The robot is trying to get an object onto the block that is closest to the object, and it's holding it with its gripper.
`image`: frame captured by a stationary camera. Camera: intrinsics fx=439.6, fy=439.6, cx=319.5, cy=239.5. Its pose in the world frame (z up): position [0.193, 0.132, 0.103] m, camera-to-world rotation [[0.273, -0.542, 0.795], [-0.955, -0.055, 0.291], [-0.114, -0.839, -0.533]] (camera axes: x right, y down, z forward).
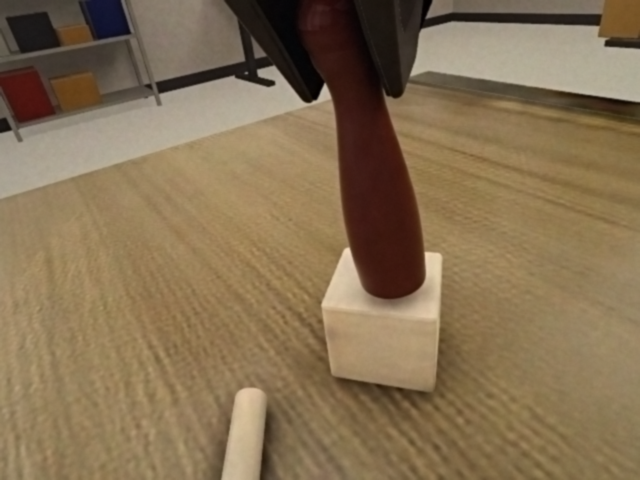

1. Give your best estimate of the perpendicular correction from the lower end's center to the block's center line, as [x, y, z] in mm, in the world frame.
[4.3, 3.0, 0.0]
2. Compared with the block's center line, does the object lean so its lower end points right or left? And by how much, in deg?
right, 6.0°
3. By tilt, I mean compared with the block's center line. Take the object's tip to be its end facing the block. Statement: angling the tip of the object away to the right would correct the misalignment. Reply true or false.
false
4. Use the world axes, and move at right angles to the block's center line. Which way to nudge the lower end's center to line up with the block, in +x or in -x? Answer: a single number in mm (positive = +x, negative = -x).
4.3
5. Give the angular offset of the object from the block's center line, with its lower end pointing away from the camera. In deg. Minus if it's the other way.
0.9
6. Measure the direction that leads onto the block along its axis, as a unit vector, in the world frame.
[0.00, 0.00, -1.00]
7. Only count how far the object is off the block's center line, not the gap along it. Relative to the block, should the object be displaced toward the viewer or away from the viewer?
Away from the viewer
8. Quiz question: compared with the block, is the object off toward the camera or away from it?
Toward it
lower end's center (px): (392,278)
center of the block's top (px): (384,277)
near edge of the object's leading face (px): (394,300)
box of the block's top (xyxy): [319, 245, 443, 318]
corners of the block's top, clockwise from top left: (344,245), (443,251), (436,318), (319,306)
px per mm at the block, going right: 3.6
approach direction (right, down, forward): [0.11, 0.84, 0.53]
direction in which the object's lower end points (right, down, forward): [0.22, 0.82, 0.53]
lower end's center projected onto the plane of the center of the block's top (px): (393,287)
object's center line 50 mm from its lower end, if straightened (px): (386,86)
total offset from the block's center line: 5.2 mm
